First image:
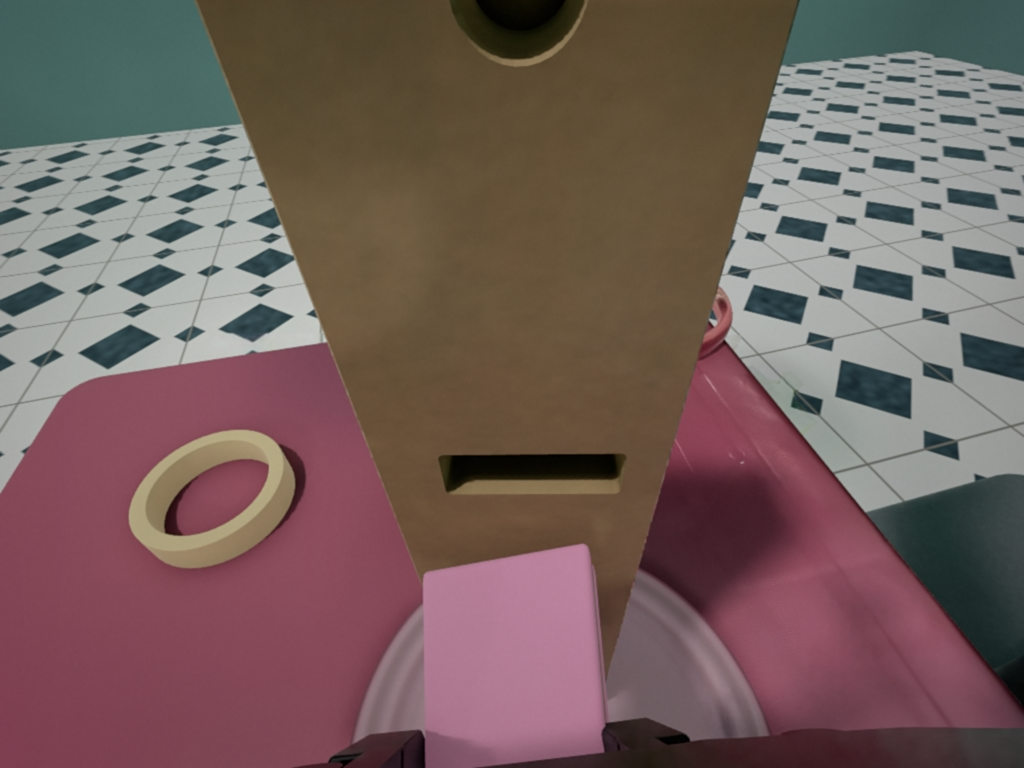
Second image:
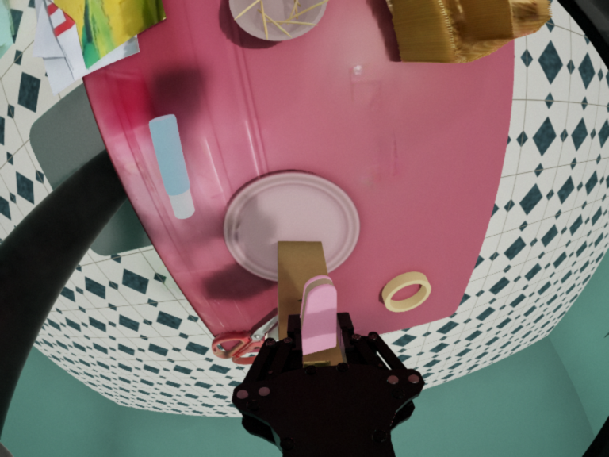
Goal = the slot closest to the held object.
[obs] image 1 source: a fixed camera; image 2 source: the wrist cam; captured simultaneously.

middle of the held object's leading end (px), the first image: [509, 568]
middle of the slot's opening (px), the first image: [532, 475]
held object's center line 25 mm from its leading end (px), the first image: [516, 730]
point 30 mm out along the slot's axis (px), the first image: [533, 658]
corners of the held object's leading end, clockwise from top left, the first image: [422, 568], [586, 540], [594, 567], [440, 592]
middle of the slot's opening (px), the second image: [310, 368]
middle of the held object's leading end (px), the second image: [316, 346]
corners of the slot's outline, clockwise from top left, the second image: [289, 362], [330, 360], [332, 373], [290, 375]
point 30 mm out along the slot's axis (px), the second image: [314, 351]
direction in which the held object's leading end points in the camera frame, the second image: [-0.01, 0.78, 0.62]
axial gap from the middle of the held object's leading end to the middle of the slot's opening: 10.5 mm
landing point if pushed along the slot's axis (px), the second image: [314, 352]
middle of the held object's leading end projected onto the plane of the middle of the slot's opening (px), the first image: [511, 516]
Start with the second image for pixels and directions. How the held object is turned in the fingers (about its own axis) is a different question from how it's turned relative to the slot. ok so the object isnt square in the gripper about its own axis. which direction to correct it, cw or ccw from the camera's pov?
cw
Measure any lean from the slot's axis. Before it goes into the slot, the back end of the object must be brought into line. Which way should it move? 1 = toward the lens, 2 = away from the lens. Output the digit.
2
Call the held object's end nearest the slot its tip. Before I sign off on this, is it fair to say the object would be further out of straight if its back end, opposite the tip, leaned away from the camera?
No
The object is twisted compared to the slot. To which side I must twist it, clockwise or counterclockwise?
Clockwise
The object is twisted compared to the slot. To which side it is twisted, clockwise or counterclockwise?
Counterclockwise
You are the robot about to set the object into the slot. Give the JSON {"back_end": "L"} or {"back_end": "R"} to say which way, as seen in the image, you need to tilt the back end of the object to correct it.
{"back_end": "R"}
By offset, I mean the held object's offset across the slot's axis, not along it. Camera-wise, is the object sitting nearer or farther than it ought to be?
farther
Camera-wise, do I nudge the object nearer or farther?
nearer
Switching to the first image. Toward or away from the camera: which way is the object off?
Away from the camera
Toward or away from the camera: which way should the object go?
Toward the camera
